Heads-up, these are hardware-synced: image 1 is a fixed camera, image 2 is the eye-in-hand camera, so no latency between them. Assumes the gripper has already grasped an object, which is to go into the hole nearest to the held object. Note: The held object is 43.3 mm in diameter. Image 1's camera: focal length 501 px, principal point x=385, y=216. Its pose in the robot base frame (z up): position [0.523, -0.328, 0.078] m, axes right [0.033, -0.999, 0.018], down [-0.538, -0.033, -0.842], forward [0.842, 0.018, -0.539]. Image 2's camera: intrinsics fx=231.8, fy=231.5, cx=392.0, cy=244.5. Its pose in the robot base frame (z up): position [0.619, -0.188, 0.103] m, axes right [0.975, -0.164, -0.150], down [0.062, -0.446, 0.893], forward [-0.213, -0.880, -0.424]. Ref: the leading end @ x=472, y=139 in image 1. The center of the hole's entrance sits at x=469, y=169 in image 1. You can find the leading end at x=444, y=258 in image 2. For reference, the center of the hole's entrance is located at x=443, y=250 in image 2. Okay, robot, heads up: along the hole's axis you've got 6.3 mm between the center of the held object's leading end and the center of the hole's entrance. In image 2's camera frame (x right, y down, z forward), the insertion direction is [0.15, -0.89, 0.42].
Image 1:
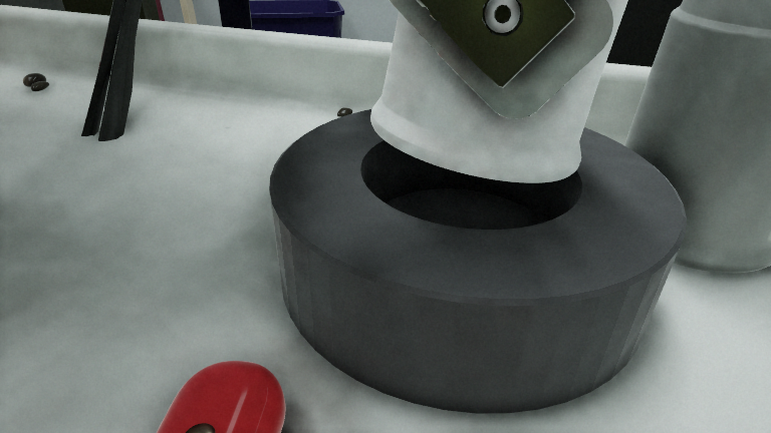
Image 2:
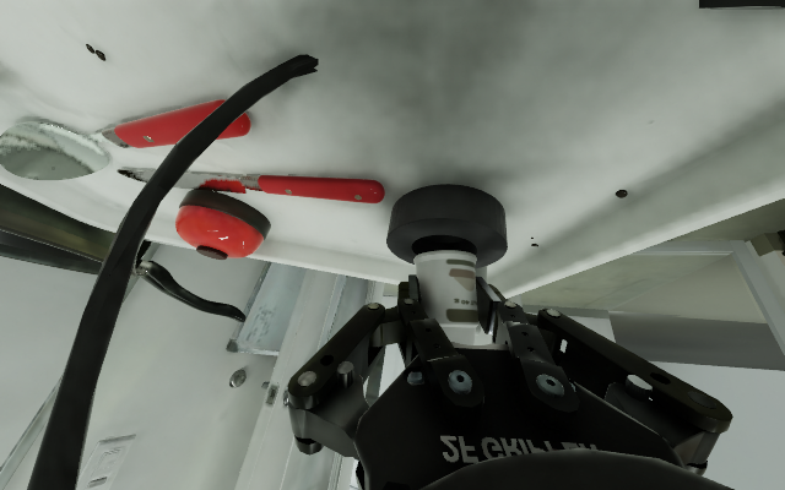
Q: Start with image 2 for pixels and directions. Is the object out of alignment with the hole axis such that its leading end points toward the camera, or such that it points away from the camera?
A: Toward
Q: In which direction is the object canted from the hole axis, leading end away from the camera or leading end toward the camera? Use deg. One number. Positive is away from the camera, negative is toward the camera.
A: -9
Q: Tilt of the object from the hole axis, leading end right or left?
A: Left
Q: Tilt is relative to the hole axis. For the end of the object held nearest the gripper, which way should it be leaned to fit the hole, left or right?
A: left
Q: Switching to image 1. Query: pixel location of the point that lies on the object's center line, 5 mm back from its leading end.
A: x=478, y=116
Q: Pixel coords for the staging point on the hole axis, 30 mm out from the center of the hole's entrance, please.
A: x=486, y=21
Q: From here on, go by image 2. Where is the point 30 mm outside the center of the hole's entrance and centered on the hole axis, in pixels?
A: x=440, y=290
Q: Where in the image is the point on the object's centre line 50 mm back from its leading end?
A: x=447, y=333
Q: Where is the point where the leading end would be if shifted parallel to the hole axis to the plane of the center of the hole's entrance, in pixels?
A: x=444, y=250
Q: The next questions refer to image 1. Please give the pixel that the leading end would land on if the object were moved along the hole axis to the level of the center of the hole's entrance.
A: x=468, y=166
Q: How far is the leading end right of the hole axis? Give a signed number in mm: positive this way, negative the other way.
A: -0.1
